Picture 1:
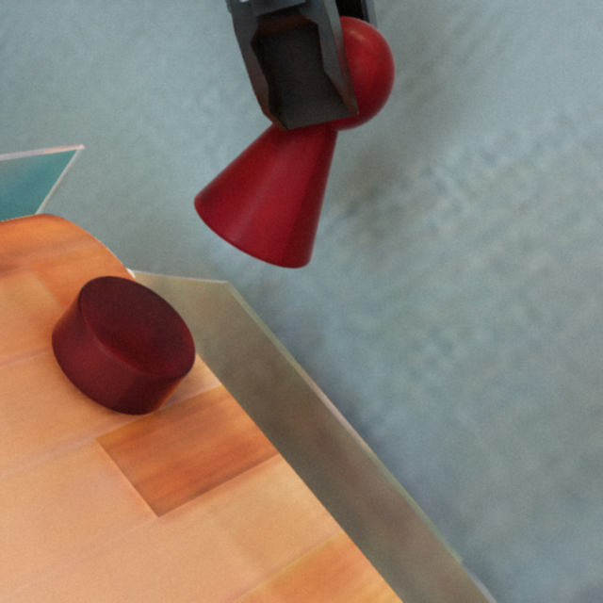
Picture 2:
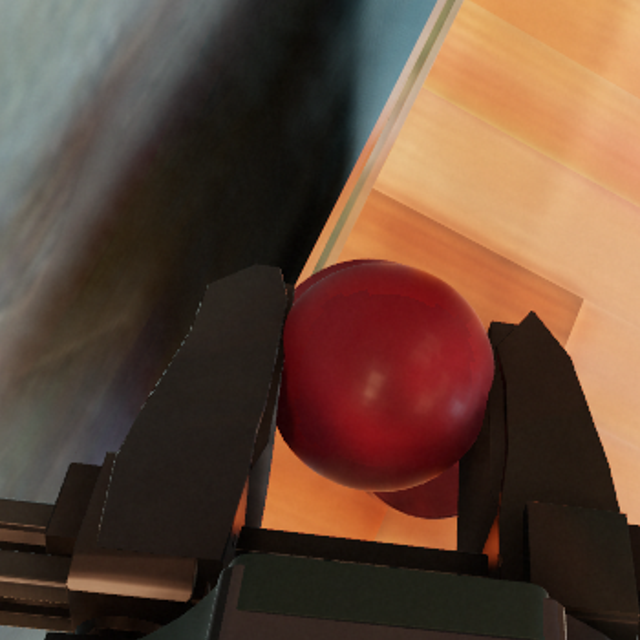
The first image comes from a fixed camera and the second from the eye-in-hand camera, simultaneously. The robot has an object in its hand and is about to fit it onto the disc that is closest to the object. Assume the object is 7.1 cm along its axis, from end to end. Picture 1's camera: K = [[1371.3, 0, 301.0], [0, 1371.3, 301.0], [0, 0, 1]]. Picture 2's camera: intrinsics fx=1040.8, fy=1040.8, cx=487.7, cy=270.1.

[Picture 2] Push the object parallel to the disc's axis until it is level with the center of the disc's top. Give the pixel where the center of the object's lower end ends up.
[334, 380]

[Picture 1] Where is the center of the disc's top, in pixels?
[139, 325]

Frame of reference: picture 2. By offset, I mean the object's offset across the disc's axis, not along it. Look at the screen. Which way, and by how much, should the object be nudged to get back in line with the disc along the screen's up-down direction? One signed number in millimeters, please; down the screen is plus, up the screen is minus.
+10 mm

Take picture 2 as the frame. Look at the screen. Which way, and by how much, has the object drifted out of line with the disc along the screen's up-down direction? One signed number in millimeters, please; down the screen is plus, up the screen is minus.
-10 mm

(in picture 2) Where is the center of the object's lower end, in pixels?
[368, 362]

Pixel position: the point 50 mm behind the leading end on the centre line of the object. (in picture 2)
[381, 374]

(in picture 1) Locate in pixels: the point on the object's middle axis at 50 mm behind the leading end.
[332, 87]

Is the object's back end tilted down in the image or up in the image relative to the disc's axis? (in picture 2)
Down

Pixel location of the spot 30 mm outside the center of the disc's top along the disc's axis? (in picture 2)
[479, 418]

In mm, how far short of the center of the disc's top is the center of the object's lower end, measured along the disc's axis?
35 mm

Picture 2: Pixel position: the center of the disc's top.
[437, 427]

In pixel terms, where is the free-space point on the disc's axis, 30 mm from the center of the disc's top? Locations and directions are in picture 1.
[194, 257]

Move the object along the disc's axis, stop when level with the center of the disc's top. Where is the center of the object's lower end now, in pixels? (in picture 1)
[188, 307]

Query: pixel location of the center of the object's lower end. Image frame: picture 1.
[251, 232]

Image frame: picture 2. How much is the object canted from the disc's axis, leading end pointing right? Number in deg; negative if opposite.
10

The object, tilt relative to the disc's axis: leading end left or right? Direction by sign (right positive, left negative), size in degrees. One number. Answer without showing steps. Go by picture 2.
10
